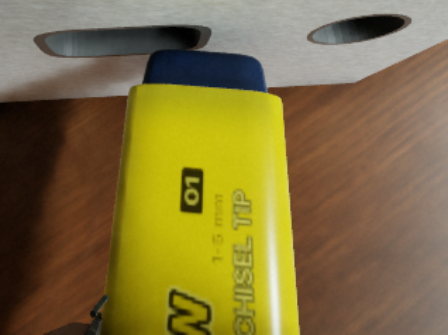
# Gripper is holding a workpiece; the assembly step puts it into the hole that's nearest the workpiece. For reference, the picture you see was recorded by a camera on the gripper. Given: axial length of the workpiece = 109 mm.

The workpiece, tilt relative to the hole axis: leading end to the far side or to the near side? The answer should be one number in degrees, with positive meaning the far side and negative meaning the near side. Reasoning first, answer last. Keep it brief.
If it were straight, the workpiece would be seen about 76° from end-on
It's seen about 66° from end-on
Its tail end leans 76 - 66 = 10° to the near side, so its leading end points to the far side
So: 10
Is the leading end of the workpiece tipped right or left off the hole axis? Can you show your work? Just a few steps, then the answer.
Leading end at (203, 59)
30 mm back along its center line: (198, 268)
If it were straight, that would be at (224, 265)
The difference has a component of 28.6 px left
At about 7.26 px/mm, that's 28.6 / 7.26 = 3.9 mm
Its tail end leans asin(3.9 / 30) = 7° that way, so its leading end points right
So: Right
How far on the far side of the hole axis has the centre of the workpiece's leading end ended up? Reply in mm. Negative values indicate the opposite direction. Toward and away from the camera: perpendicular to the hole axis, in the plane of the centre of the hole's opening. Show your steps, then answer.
Leading end at (203, 59), hole at (124, 42)
Gap along the axis ≈ 3.4 mm
Pushed straight in, it lands at (201, 40)
Its miss has a component of 2.3 px to the far side
Scale that way ≈ 1.68 px/mm
Offset = 2.3 / 1.68 = 1.4 mm
So: 1.4
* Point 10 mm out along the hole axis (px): (126, 102)
